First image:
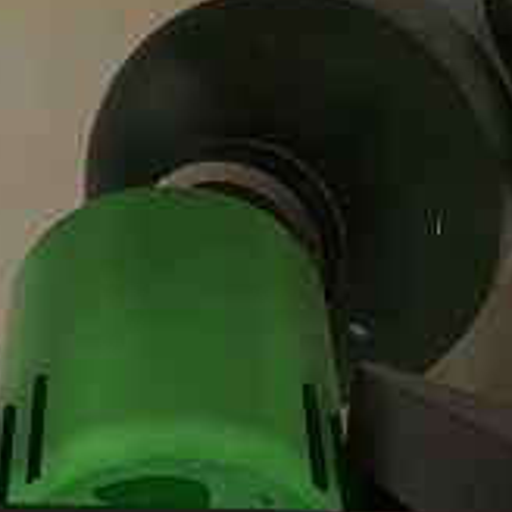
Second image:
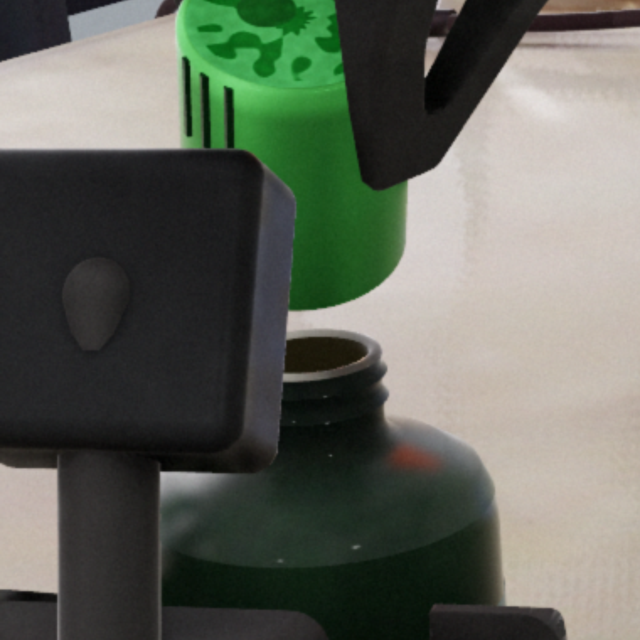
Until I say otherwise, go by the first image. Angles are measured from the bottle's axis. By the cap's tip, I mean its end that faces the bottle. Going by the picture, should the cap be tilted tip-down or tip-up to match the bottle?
tip-down
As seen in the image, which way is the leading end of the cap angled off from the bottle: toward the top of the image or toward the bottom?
top
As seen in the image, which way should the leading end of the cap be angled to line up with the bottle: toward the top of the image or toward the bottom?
bottom
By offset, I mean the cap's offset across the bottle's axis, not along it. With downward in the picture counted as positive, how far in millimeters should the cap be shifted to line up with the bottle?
-0.8 mm
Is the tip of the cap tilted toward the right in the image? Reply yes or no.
no
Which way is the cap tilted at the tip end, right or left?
Left
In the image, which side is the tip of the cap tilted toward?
Left
